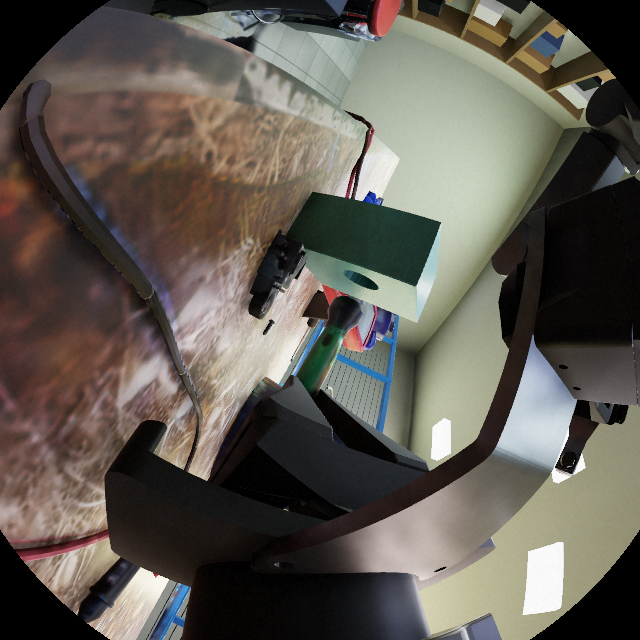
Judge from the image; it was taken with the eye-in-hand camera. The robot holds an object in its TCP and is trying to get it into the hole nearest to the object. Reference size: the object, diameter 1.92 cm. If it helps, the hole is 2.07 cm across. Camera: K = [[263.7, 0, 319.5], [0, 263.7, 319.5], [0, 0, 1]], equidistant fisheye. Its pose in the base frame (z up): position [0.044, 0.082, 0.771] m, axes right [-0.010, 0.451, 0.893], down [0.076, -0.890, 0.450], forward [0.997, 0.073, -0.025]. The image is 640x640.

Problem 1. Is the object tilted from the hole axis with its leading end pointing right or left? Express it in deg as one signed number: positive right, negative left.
1
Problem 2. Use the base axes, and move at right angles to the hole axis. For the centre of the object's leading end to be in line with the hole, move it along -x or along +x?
-x
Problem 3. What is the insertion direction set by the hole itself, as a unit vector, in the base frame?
[0.00, 1.00, 0.00]
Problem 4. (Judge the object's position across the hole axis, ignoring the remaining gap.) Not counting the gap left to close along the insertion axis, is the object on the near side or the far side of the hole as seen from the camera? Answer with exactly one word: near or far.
far
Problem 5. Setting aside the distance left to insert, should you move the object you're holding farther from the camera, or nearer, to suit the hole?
Nearer
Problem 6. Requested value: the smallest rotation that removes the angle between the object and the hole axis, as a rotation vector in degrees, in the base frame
[-2, 0, 6]
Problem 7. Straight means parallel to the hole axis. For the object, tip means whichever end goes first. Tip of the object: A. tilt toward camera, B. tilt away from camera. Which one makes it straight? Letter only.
A
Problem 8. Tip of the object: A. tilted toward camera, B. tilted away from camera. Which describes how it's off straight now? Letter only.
B
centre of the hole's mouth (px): x=360, y=280
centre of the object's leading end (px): x=350, y=301
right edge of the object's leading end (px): x=363, y=308
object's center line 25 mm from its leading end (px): x=330, y=340
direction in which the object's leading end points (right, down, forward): [0.47, -0.87, 0.17]
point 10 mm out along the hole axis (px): x=352, y=297
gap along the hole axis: 10.1 mm
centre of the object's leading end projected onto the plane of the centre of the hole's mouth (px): x=358, y=286
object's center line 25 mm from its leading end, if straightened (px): x=331, y=341
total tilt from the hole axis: 6 degrees
